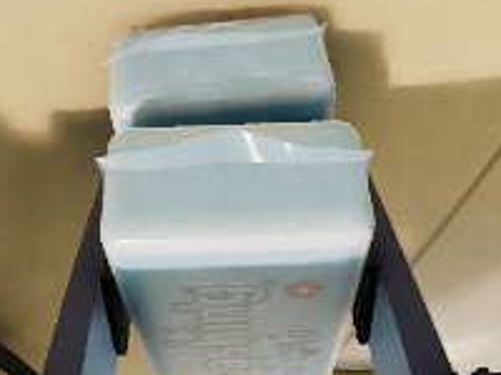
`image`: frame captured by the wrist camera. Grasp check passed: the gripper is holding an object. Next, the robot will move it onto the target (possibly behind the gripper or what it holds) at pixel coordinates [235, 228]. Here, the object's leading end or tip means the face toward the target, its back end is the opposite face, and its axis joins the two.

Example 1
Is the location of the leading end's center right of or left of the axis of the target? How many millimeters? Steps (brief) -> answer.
Leading end at [236, 239], target at [235, 228]
Gap along the axis ≈ 5.8 mm
Pushed straight on, it lands at [234, 221]
Its miss has a component of 0.0 px left
Scale that way ≈ 3.8 px/mm
Offset = 0.0 / 3.8 = 0.0 mm
=> 0.0 mm

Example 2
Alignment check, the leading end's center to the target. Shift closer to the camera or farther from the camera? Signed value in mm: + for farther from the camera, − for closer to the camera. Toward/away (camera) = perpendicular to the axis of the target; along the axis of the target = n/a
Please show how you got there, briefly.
Leading end at [236, 239], target at [235, 228]
Gap along the axis ≈ 5.8 mm
Pushed straight on, it lands at [234, 221]
Its miss has a component of 6.8 px closer to the camera
Scale that way ≈ 2.21 px/mm
Offset = 6.8 / 2.21 = 3.1 mm
=> 3.1

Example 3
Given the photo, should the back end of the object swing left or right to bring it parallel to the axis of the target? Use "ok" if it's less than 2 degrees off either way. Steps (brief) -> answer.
Leading end at [236, 239]
20 mm back along its center line: [240, 309]
If it were straight, that would be at [245, 306]
The difference has a component of 6.0 px left
At about 4.18 px/mm, that's 6.0 / 4.18 = 1.4 mm
Its back end leans asin(1.4 / 20) = 4° that way, so its leading end points right
=> right

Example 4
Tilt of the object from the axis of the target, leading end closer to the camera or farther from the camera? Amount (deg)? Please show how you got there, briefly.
Leading end at [236, 239]
20 mm back along its center line: [240, 309]
If it were straight, that would be at [245, 306]
The difference has a component of 2.8 px farther from the camera
At about 1.98 px/mm, that's 2.8 / 1.98 = 1.4 mm
Its back end leans asin(1.4 / 20) = 4° that way, so its leading end points closer to the camera
=> closer, 4 degrees

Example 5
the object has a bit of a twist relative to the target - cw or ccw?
cw
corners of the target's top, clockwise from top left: [112, 112], [332, 88], [317, 302], [169, 319]
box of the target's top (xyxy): [112, 88, 332, 319]
